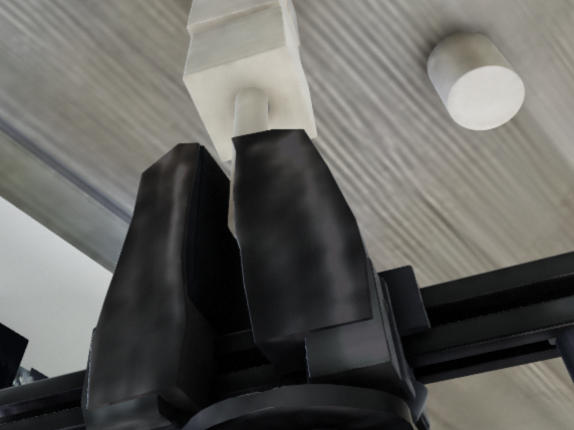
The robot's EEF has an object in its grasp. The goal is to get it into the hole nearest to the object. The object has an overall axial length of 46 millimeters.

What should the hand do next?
Move the object 2.9 mm away from the camera. Then guide it straight in.
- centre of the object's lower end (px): [251, 99]
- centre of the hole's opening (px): [252, 107]
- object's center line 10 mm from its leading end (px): [251, 121]
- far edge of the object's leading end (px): [251, 112]
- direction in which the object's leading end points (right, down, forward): [0.02, -0.53, 0.85]
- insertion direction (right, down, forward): [0.01, -0.51, 0.86]

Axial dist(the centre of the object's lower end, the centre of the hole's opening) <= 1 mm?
yes
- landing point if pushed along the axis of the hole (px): [251, 98]
